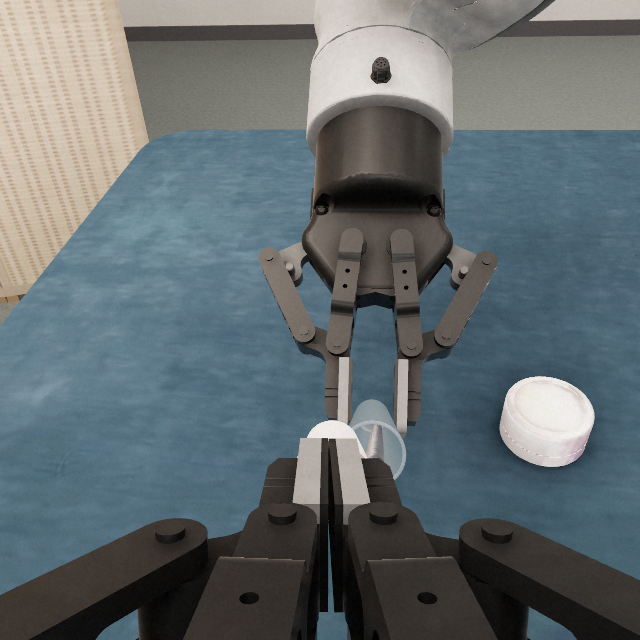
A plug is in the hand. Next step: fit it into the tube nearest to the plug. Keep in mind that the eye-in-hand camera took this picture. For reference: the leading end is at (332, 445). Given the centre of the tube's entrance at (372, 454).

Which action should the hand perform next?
Tilt the plug's rear end 3 deg left and 15 deg toward the top of the picture, pivoting on its leading end. Shift the plug 12 mm right and 5 mm toward the bottom of the picture. Then guide it straight in.
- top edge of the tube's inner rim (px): (372, 424)
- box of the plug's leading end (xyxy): [305, 419, 359, 470]
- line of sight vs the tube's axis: 6 deg
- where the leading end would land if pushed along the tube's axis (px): (335, 438)
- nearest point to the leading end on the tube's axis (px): (373, 462)
